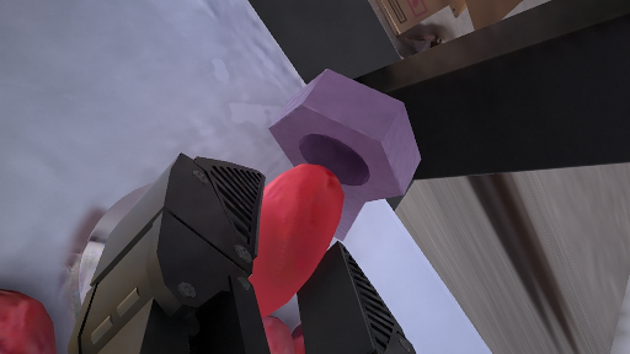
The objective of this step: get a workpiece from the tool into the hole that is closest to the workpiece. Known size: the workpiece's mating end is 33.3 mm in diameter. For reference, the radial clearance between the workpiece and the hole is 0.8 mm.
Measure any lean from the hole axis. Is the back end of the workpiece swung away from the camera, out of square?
Yes
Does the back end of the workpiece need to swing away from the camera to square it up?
No
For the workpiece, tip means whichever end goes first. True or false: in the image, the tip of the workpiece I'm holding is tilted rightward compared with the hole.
True
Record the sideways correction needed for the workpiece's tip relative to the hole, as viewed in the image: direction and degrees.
Left, 6°
